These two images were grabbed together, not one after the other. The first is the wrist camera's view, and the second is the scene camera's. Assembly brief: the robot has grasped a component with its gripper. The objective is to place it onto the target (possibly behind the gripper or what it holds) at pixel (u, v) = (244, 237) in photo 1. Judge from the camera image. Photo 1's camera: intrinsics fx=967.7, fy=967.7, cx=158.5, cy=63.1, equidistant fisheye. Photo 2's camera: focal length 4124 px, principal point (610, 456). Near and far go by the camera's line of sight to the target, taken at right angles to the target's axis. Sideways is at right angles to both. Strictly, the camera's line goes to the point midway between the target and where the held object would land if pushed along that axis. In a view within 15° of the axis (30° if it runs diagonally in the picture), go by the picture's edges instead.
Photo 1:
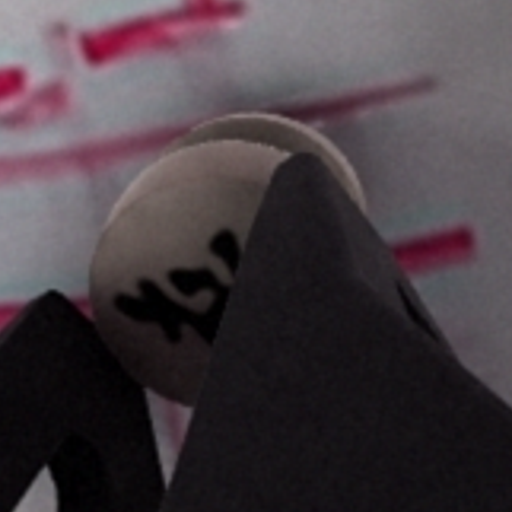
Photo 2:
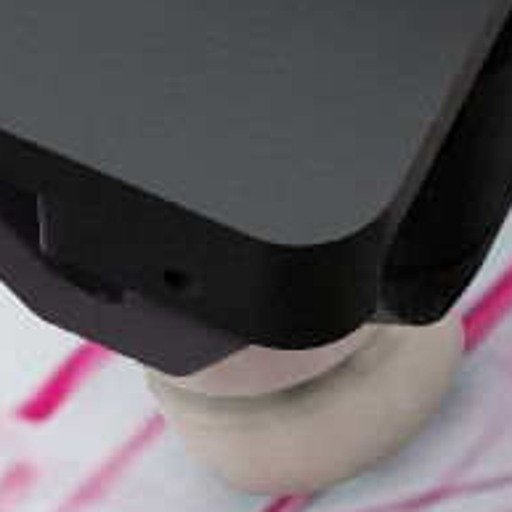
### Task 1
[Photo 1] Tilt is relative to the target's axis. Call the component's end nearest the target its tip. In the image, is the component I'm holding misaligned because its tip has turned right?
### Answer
No

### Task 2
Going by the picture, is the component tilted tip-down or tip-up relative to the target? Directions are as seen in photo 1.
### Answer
tip-up

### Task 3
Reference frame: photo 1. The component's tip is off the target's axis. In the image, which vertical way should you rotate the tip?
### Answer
Down

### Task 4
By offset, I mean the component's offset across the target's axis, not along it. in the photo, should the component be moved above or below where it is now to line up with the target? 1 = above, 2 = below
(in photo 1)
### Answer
1
